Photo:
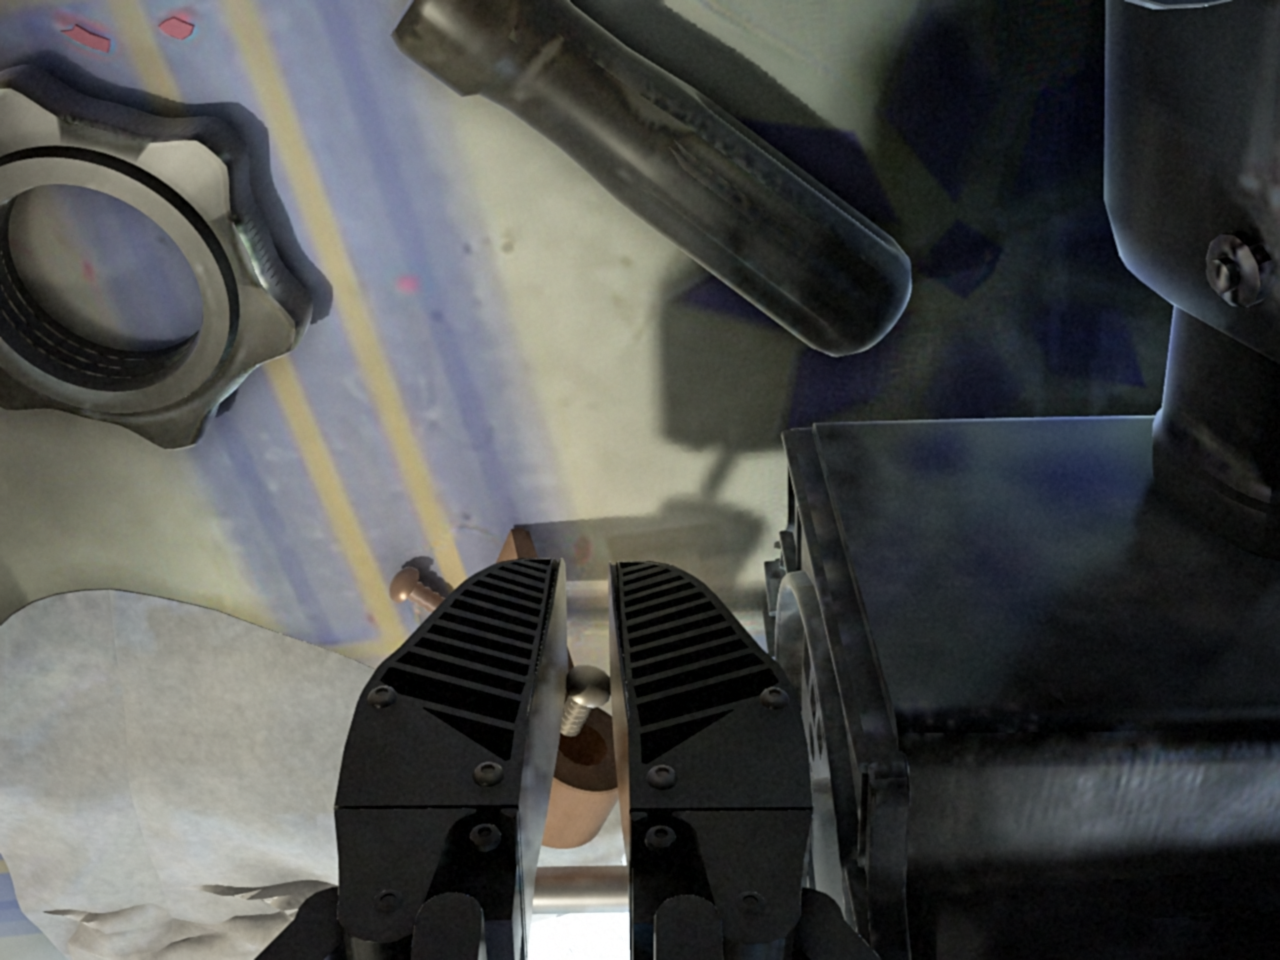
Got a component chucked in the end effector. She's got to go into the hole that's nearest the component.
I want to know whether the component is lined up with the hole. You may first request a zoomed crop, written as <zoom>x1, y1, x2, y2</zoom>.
<zoom>480, 650, 640, 810</zoom>
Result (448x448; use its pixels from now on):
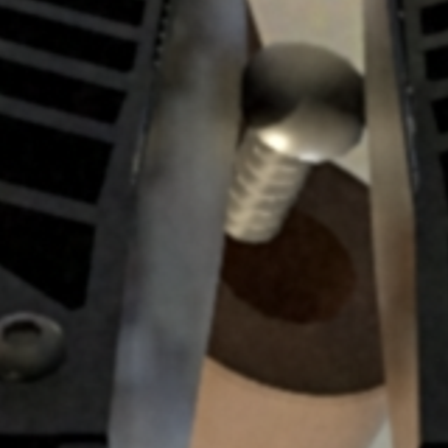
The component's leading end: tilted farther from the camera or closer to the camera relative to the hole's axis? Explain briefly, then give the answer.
Leading end at (237, 230)
10 mm back along its center line: (288, 130)
If it were straight, that would be at (294, 123)
The difference has a component of 8.9 px closer to the camera
At about 11.19 px/mm, that's 8.9 / 11.19 = 0.8 mm
Its back end leans asin(0.8 / 10) = 5° that way, so its leading end points farther from the camera
Answer: Farther
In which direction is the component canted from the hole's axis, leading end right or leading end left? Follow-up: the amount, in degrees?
1° right
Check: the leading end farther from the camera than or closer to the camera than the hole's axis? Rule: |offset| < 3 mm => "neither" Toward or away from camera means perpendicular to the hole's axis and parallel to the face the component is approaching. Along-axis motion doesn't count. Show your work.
Leading end at (237, 230), hole at (283, 262)
Gap along the axis ≈ 2.1 mm
Pushed straight in, it lands at (225, 253)
Its miss has a component of 20.5 px closer to the camera
Scale that way ≈ 11.31 px/mm
Offset = 20.5 / 11.31 = 1.8 mm
Answer: neither
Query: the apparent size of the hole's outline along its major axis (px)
155
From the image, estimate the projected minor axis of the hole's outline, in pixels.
109
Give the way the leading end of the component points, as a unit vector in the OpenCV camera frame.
[-0.35, 0.72, 0.60]
